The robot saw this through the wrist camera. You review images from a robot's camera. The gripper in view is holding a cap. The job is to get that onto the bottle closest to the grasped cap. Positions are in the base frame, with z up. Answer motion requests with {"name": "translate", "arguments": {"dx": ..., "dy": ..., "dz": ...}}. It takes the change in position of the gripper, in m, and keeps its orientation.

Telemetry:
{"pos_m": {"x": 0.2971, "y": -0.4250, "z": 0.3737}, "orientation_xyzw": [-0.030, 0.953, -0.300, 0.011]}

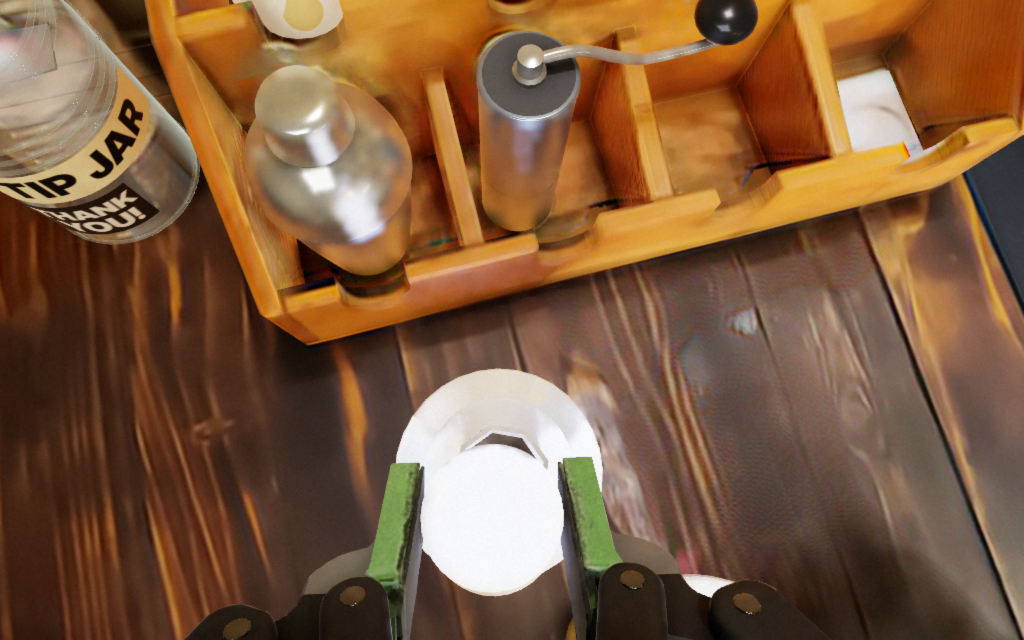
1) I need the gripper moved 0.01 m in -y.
{"name": "translate", "arguments": {"dx": 0.0000, "dy": -0.0100, "dz": 0.0000}}
